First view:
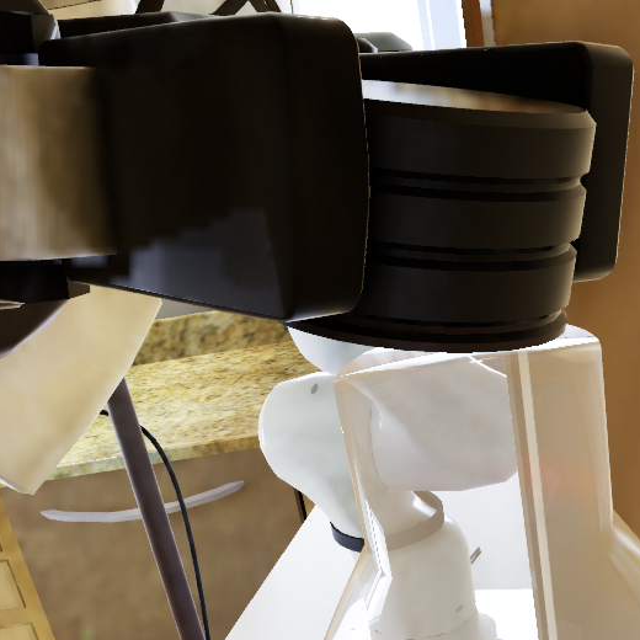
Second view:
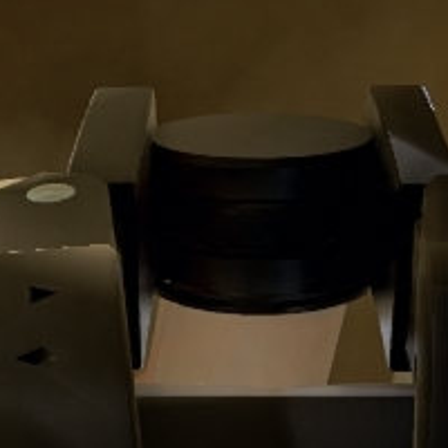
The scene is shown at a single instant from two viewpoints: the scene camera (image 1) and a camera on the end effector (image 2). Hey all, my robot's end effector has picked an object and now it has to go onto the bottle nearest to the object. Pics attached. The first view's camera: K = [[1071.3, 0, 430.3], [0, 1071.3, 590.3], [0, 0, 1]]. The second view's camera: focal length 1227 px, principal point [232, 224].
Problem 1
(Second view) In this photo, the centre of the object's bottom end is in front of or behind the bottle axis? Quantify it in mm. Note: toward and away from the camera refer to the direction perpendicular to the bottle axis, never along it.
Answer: In front, 6.7 mm
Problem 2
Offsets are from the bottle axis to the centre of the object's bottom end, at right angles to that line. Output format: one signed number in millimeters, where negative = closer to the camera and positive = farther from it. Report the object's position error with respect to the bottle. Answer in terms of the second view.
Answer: -6.7
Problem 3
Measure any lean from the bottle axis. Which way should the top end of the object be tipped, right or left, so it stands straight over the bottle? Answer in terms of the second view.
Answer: It should be tipped right.
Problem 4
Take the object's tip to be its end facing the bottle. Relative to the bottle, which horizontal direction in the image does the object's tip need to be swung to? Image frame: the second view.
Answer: Left
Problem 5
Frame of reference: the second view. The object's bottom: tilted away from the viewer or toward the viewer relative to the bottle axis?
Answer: Toward
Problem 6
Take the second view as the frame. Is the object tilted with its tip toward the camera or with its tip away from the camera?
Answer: It's tilted 7.4° with its tip toward the camera.
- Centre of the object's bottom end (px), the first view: [410, 310]
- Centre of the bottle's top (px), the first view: [465, 362]
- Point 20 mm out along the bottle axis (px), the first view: [433, 132]
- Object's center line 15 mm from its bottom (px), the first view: [424, 141]
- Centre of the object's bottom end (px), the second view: [260, 277]
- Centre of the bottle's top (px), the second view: [256, 282]
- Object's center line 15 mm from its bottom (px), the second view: [260, 163]
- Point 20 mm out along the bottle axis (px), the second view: [285, 146]
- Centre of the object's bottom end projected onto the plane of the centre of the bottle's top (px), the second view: [254, 305]
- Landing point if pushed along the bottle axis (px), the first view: [417, 353]
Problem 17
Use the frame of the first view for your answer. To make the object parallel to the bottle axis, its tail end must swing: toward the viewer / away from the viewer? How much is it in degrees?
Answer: Toward, 1.3°
